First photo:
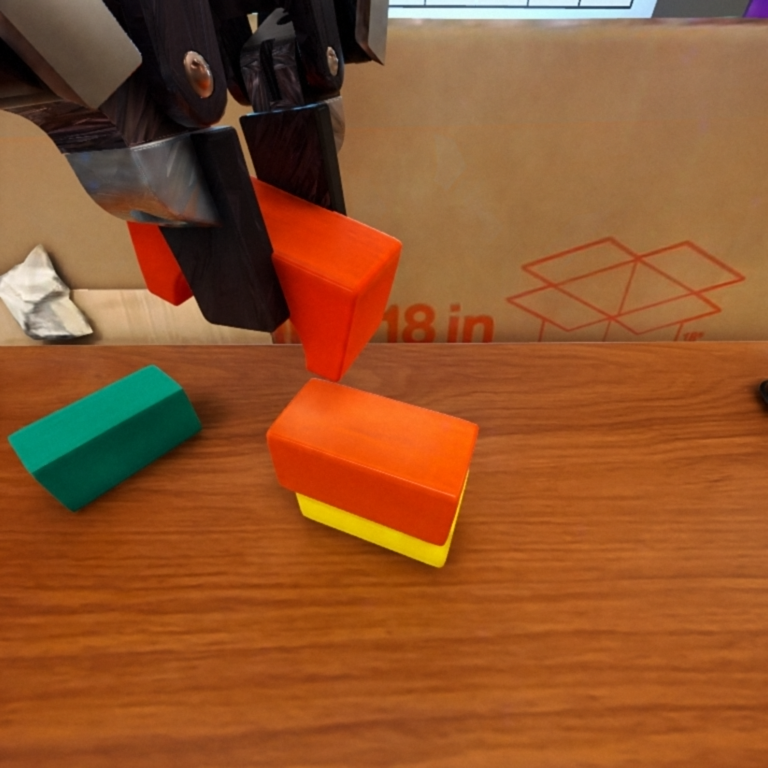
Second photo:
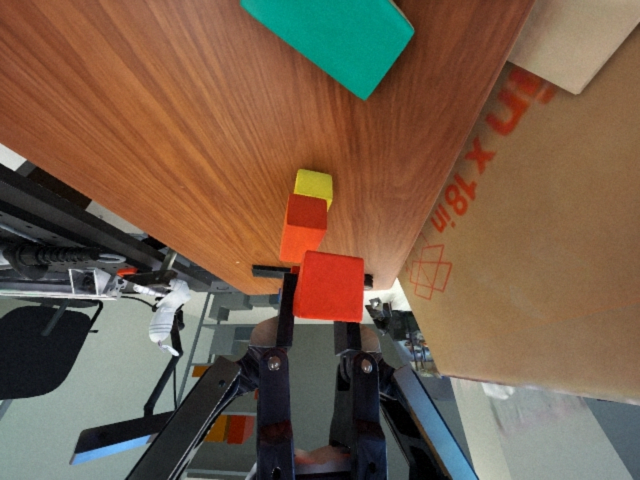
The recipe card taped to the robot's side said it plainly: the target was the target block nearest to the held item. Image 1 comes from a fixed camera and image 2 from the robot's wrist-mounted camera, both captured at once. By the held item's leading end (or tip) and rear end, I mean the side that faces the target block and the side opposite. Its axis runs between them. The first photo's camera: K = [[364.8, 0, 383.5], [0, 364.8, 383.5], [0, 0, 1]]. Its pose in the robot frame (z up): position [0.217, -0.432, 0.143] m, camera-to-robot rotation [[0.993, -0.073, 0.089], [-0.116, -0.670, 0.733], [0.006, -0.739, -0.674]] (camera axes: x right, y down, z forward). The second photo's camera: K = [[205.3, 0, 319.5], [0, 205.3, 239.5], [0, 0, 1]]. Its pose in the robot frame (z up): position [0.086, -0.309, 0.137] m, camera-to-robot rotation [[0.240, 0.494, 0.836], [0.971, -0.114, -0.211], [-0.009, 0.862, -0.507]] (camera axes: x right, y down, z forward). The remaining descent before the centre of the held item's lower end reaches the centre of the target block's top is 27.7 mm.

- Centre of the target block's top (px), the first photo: [374, 427]
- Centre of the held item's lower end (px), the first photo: [270, 311]
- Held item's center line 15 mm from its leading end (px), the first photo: [270, 266]
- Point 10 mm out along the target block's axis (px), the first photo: [373, 404]
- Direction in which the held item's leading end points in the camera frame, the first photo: [-0.23, 0.64, 0.73]
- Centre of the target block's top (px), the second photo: [300, 248]
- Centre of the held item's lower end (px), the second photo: [320, 263]
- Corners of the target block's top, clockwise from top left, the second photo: [285, 224], [328, 231], [310, 264], [278, 261]
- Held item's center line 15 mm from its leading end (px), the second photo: [318, 289]
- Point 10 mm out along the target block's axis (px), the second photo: [299, 259]
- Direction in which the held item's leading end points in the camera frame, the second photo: [0.08, -0.95, 0.29]
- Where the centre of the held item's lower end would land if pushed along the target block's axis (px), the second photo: [321, 225]
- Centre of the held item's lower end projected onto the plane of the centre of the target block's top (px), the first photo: [286, 381]
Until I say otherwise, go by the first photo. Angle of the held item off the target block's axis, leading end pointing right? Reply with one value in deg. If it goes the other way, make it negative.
-11
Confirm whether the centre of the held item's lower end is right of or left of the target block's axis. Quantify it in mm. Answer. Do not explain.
25.5 mm left
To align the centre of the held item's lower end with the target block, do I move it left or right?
Right
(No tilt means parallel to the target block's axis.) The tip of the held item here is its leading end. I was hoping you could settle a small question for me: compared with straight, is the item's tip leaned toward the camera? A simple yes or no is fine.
No
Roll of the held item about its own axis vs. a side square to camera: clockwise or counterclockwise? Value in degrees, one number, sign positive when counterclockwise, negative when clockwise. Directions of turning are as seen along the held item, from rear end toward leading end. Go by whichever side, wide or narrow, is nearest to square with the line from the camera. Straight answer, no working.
-34
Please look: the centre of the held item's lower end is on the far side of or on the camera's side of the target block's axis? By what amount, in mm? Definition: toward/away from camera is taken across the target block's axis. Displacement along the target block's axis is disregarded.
26.6 mm to the far side
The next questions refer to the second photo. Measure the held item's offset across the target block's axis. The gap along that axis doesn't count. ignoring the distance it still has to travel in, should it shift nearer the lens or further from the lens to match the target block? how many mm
further from the lens, 33.9 mm
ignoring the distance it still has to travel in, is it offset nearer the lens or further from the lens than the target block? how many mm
nearer the lens, 33.9 mm
